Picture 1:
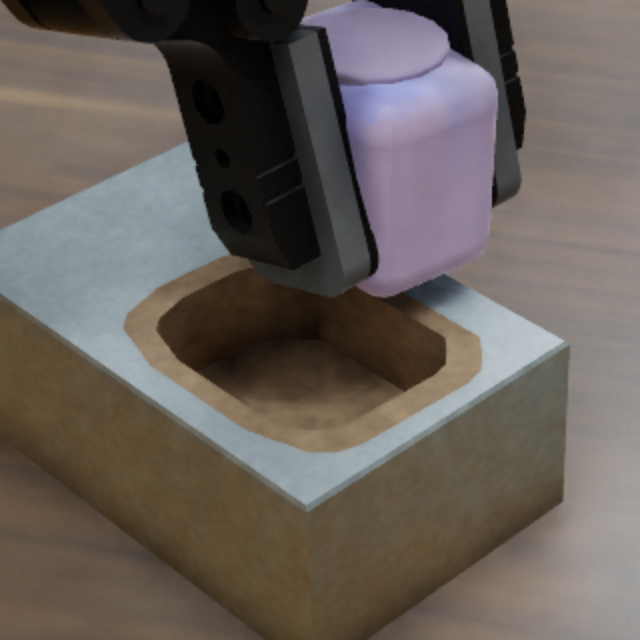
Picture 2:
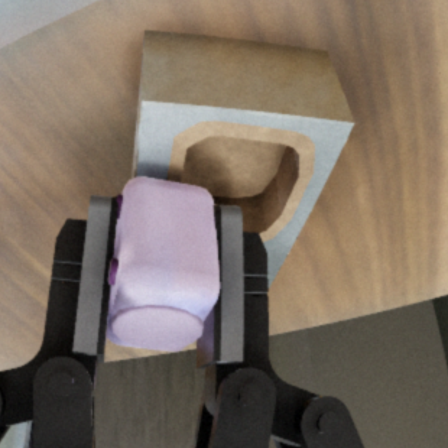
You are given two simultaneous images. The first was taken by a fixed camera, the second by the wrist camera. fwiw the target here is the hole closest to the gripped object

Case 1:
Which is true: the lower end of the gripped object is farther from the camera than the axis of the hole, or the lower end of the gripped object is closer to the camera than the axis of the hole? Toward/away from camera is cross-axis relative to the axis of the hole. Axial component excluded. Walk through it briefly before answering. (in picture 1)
Picture 1: leading end at (370, 239), hole at (297, 339)
Picture 2: leading end at (159, 214), hole at (235, 192)
Let g be the gap along the axis, d the offset away from picture 1's camera, and s the offset to the right in picture 1
s ≈ 11.0 mm
In picture 1 it looks 14.1 mm out along the axis: 0.81 g + 0.59 d - 0.01 s = 14.1
In picture 2 it looks -20.3 mm across the axis (right is positive): -0.85 d - 0.53 s = -20.3
Solving: g = 5.1 mm, d = 17.0 mm
=> Farther

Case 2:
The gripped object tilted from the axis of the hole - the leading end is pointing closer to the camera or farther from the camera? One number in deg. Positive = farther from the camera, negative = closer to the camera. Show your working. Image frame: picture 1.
Leading end at (370, 239)
30 mm back along its center line: (369, 62)
If it were straight, that would be at (366, 60)
The difference has a component of 2.1 px closer to the camera
At about 3.45 px/mm, that's 2.1 / 3.45 = 0.6 mm
Its rear end leans asin(0.6 / 30) = 1° that way, so its leading end points farther from the camera
=> +1

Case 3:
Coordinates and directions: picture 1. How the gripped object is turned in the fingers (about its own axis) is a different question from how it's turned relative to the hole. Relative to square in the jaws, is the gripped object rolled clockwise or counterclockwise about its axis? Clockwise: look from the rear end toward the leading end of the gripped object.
Clockwise

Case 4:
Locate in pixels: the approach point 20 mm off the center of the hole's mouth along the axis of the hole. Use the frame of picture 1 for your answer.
(292, 221)

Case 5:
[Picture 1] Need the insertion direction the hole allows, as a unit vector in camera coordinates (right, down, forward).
[0.01, 0.84, 0.55]

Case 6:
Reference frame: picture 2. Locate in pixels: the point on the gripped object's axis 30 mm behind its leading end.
(157, 318)

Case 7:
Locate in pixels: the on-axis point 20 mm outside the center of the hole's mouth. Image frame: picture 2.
(241, 256)

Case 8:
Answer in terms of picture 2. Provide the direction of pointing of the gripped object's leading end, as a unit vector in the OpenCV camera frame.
[0.07, -0.77, 0.63]

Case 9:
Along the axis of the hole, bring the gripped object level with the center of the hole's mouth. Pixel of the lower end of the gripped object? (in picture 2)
(159, 199)

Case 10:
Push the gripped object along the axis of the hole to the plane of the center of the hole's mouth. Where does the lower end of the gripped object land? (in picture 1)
(371, 268)

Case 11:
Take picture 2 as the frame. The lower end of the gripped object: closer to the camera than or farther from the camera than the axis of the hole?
Farther

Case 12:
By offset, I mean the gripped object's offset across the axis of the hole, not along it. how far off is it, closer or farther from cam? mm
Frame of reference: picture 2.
farther, 1.7 mm
